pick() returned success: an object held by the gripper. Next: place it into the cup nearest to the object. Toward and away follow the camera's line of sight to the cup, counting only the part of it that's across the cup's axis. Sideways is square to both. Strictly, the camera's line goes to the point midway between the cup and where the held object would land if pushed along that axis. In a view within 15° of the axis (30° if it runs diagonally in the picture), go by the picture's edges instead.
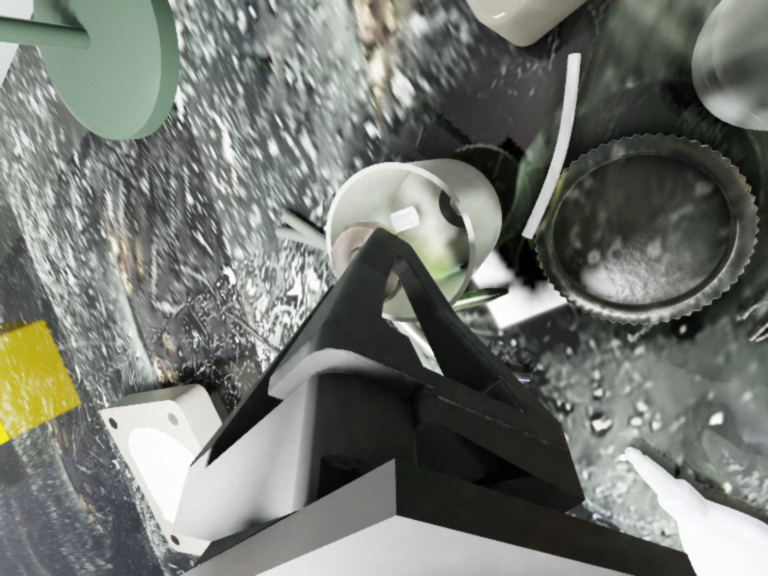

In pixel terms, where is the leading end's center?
x=372, y=261
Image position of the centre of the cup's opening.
x=395, y=247
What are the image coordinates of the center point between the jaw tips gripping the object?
x=368, y=267
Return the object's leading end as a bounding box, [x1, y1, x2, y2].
[336, 219, 409, 301]
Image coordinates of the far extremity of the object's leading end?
x=343, y=278
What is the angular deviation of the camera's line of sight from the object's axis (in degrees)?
34°
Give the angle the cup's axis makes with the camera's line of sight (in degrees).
29°
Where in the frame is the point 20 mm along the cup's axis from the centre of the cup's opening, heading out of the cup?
x=369, y=262
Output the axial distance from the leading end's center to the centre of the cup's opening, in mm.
5 mm
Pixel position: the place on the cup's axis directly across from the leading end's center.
x=389, y=250
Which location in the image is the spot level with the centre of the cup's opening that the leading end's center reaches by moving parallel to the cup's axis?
x=378, y=257
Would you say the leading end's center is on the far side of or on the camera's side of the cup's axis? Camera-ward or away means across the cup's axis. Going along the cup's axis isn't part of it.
far side
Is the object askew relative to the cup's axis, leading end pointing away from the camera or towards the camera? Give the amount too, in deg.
towards, 1°
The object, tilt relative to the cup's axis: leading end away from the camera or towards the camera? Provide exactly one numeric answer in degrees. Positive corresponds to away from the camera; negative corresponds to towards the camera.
-1
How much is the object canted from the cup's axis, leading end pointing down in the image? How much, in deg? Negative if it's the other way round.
2
